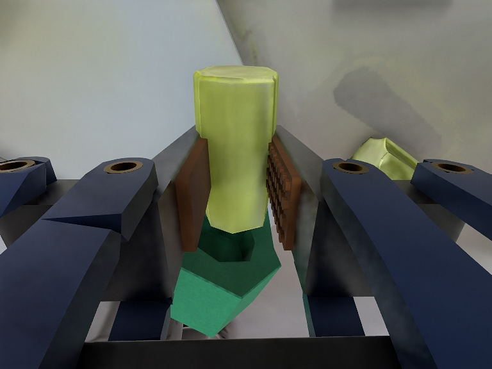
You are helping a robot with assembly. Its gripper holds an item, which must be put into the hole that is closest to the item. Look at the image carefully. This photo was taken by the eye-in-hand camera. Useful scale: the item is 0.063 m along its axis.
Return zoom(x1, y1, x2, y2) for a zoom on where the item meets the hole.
zoom(130, 30, 430, 330)
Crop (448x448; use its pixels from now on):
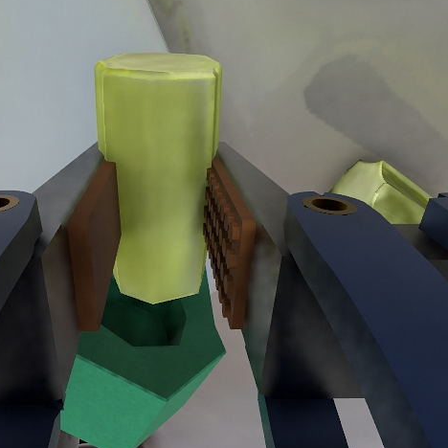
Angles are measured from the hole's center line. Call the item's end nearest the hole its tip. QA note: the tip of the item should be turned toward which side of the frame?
Left
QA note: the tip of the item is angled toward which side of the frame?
Right
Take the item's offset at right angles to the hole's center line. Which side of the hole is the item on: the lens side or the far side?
the far side
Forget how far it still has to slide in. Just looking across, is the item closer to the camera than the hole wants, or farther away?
farther away
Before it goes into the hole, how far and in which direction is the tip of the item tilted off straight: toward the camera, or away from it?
8.8° away from the camera
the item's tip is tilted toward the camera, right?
no
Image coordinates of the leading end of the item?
(160,273)
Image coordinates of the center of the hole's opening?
(142,308)
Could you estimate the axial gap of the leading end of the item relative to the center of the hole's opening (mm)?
14 mm
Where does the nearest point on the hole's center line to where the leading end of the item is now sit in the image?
(159,279)
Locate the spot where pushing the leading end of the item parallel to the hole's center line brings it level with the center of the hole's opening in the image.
(144,301)
